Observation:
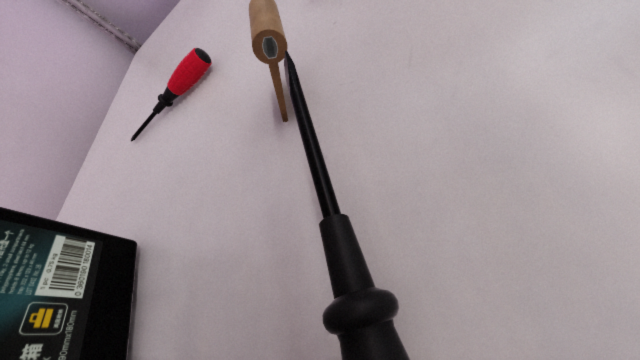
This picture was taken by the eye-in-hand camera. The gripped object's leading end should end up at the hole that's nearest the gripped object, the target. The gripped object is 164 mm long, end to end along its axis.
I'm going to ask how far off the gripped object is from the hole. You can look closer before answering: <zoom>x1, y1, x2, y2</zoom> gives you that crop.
<zoom>210, 0, 350, 140</zoom>
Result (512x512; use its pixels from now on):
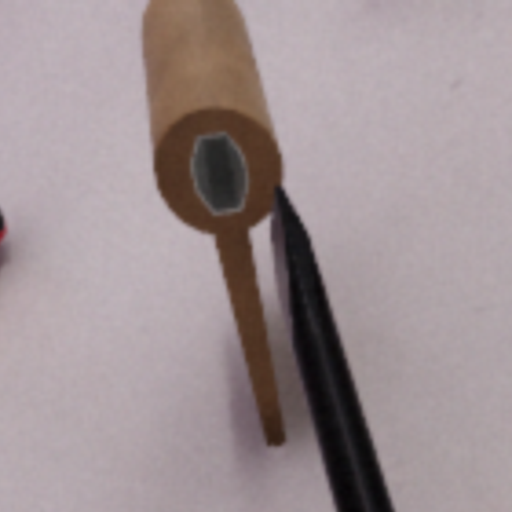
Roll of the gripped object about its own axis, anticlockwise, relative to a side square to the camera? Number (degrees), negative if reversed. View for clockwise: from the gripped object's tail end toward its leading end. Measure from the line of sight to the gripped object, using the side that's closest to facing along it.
-22
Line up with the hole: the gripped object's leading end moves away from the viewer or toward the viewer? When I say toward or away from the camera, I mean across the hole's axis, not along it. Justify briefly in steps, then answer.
Leading end at [276, 208], hole at [220, 174]
Gap along the axis ≈ 27.3 mm
Pushed straight in, it lands at [248, 94]
Its miss has a component of 74.9 px toward the viewer
Scale that way ≈ 8.64 px/mm
Offset = 74.9 / 8.64 = 8.7 mm
So: away
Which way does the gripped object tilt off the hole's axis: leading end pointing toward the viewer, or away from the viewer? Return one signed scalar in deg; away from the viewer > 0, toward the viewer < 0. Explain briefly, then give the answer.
If it were straight, the gripped object would be seen about 27° from end-on
It's seen about 34° from end-on
Its tail end leans 34 - 27 = 7° away from the viewer, so its leading end points toward the viewer
So: -7
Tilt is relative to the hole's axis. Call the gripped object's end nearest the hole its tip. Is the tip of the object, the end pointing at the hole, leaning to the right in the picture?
No
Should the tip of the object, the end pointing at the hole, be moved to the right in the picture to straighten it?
Yes
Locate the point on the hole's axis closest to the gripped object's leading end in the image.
[241, 294]
